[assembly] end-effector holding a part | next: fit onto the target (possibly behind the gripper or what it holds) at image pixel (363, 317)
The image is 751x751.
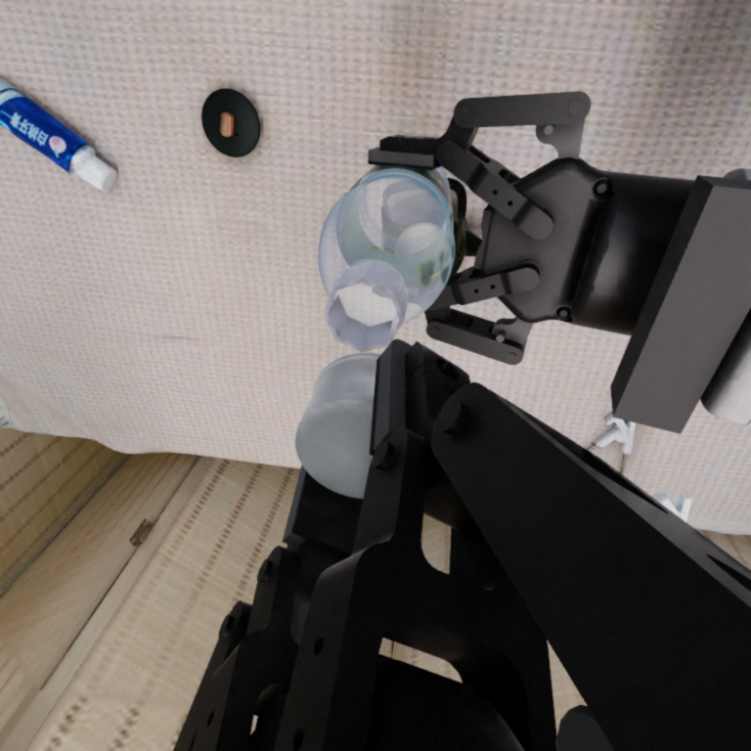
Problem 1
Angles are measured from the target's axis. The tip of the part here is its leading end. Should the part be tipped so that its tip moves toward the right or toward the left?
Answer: Its tip should move toward the left.
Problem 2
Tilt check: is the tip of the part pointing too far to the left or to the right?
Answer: right
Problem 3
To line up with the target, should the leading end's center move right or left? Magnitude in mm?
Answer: 9.6 mm left
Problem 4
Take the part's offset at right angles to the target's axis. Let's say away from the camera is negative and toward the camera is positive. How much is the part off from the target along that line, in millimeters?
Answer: -10.3 mm
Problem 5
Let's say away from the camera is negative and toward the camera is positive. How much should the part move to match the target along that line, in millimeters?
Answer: +10.3 mm
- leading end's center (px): (371, 404)
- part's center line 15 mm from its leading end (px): (361, 438)
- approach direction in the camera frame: [0.12, -0.54, 0.84]
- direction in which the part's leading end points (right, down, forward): [0.16, -0.53, 0.83]
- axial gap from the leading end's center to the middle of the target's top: 31.5 mm
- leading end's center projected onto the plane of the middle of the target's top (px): (383, 350)
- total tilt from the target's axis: 2 degrees
